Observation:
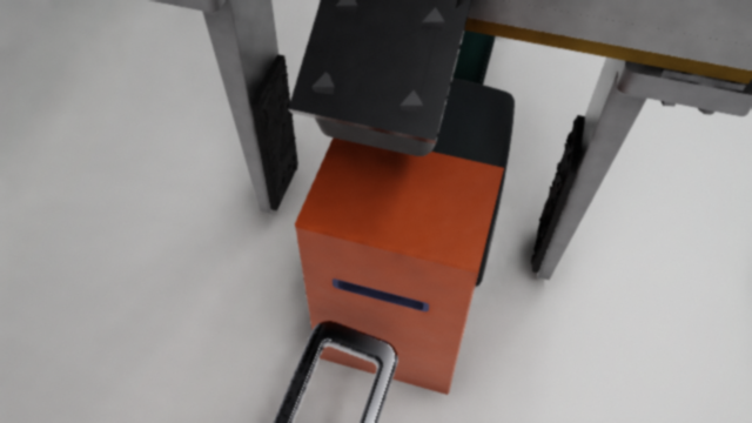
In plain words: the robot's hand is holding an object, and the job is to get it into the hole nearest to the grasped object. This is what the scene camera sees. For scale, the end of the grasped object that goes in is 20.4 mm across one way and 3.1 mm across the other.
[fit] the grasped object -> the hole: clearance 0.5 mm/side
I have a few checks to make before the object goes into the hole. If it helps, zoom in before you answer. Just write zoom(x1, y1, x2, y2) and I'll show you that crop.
zoom(240, 193, 470, 423)
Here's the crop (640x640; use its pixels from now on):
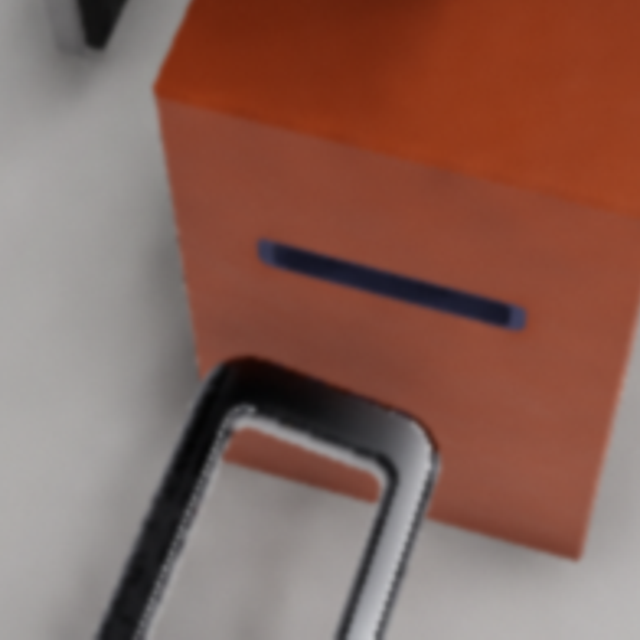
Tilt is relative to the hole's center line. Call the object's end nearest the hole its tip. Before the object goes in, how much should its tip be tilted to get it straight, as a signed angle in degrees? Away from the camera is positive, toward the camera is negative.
-4°
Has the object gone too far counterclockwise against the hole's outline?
No
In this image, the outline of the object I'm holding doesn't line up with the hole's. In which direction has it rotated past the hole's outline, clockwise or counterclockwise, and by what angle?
Clockwise, 9°.
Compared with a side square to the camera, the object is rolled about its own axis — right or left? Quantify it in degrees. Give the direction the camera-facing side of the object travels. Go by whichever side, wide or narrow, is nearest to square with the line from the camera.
0°
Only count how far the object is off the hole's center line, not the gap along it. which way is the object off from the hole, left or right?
left
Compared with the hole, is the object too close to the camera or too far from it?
Too close
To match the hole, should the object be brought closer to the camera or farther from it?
Farther
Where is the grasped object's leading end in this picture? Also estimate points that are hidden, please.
(333, 390)
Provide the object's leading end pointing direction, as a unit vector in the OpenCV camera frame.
[0.30, -0.73, 0.61]
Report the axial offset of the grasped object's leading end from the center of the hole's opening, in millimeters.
12.5
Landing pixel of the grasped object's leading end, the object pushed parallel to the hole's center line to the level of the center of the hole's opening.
(377, 261)
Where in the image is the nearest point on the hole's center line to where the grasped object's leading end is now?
(347, 413)
